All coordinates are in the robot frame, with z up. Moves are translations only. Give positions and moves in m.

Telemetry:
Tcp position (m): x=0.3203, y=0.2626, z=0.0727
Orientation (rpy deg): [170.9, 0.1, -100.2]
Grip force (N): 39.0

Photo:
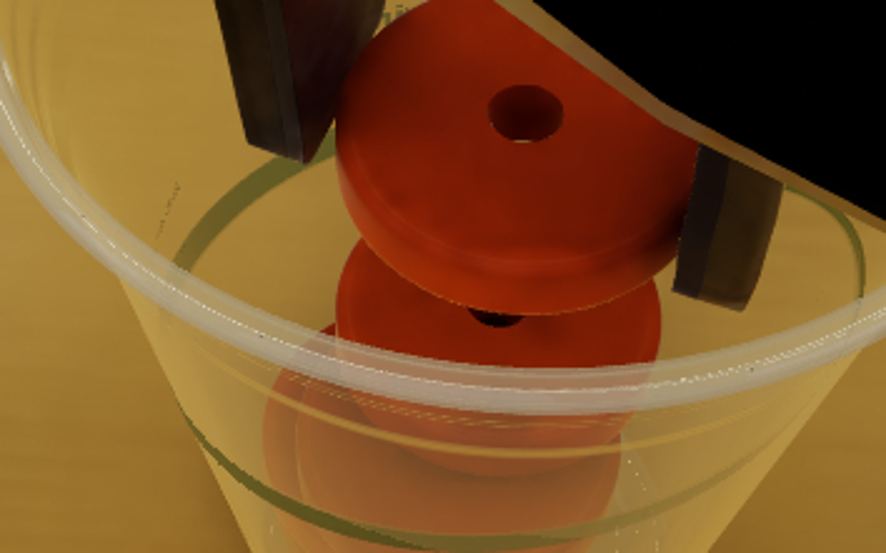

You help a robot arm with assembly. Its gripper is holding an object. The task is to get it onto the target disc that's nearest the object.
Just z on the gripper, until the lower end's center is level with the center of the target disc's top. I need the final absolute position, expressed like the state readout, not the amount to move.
x=0.3203, y=0.2626, z=0.0443
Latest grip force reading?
39.0 N
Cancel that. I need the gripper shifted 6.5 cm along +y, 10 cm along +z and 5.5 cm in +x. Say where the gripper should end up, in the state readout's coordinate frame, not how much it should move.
x=0.3753, y=0.3276, z=0.1727
